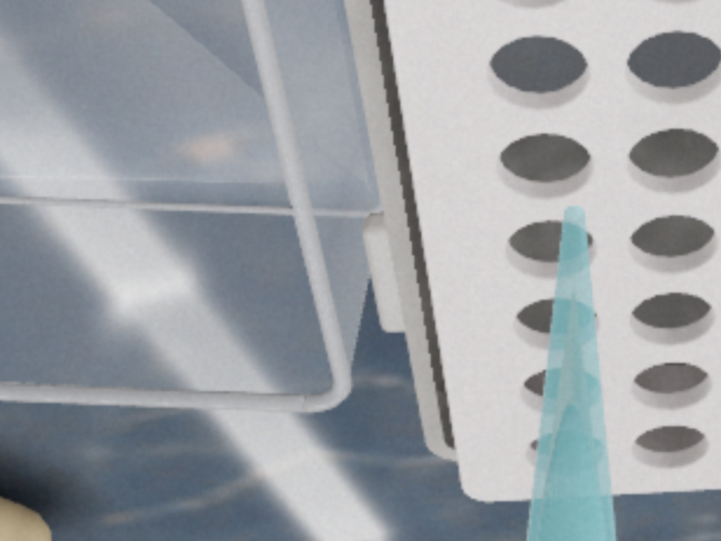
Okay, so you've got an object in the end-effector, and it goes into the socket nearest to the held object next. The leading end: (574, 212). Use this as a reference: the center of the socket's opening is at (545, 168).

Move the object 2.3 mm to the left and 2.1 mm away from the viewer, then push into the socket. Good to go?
Yes. It's already straight, so go ahead.
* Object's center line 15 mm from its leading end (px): (573, 375)
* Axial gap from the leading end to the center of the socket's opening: 6.6 mm
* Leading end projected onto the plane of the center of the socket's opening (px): (573, 150)
